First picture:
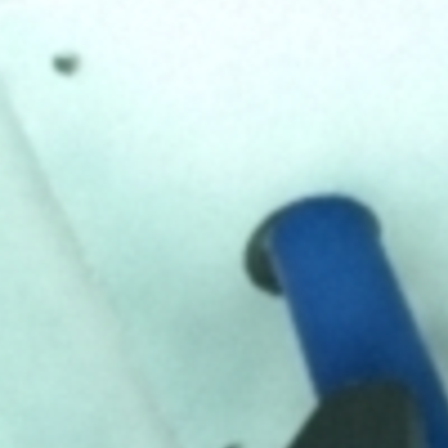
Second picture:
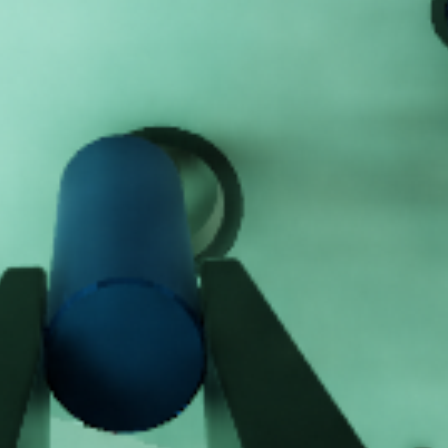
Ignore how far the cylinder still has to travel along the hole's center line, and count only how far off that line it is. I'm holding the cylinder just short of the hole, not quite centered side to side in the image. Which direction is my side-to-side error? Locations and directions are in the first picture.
Rightward.

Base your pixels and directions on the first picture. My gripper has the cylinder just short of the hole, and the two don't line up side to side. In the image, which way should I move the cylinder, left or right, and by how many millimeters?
Left, 1.9 mm

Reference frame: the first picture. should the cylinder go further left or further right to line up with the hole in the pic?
further left

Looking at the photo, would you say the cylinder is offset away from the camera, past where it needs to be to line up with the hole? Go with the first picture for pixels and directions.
No
